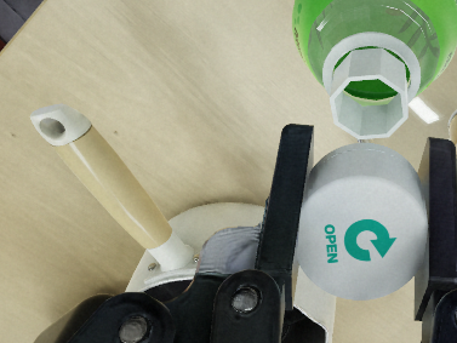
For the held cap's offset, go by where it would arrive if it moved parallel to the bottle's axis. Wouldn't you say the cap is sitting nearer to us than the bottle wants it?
No
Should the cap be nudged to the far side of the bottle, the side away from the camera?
No
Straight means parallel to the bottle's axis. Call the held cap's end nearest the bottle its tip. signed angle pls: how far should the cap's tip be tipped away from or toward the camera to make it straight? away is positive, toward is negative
-17°
